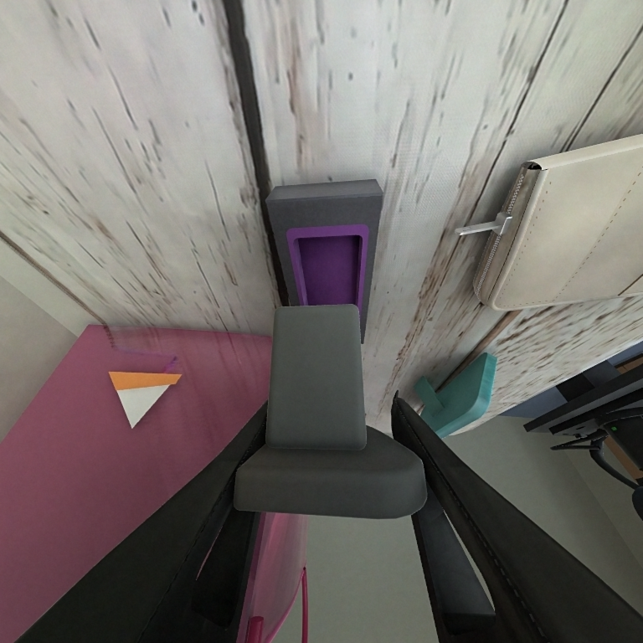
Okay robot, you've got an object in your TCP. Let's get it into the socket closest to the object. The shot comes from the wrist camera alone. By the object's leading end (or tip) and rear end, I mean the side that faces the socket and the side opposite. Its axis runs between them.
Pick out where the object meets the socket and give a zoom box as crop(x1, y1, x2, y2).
crop(150, 210, 460, 520)
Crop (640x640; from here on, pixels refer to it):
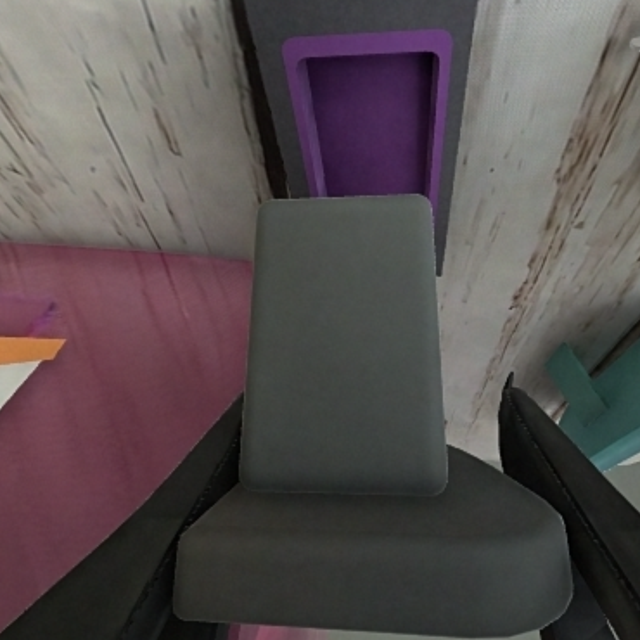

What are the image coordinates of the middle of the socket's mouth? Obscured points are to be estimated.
(372, 166)

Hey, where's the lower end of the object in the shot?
(357, 240)

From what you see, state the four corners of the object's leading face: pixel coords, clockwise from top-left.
(256, 196), (429, 189), (415, 265), (318, 267)

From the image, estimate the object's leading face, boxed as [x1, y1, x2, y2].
[256, 189, 429, 267]

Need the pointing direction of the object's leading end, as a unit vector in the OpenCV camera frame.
[0.00, -0.96, 0.29]

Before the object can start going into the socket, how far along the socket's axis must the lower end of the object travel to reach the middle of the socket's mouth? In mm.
32.7 mm

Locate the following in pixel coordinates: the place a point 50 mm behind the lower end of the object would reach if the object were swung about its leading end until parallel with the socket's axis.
(346, 434)

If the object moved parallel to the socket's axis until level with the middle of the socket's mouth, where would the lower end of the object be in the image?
(361, 165)

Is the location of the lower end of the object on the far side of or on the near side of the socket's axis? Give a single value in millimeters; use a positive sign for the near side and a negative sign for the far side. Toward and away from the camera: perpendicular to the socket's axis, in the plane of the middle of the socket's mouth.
-0.1

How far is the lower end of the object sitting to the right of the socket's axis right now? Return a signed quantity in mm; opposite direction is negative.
-3.5

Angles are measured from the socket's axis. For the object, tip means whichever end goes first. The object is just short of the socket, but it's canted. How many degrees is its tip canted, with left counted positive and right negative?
+2.8°

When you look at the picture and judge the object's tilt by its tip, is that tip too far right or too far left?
The tip is too far left.

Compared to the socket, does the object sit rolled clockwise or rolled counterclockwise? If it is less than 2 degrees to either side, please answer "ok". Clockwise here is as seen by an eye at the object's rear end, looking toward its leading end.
ok

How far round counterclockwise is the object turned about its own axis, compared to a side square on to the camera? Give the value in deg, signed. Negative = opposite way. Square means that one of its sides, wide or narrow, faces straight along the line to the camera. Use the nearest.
5.1

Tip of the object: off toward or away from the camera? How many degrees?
Toward, 26.5°

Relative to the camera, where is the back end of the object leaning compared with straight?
Away from the camera

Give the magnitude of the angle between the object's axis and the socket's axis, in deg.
26.7 degrees
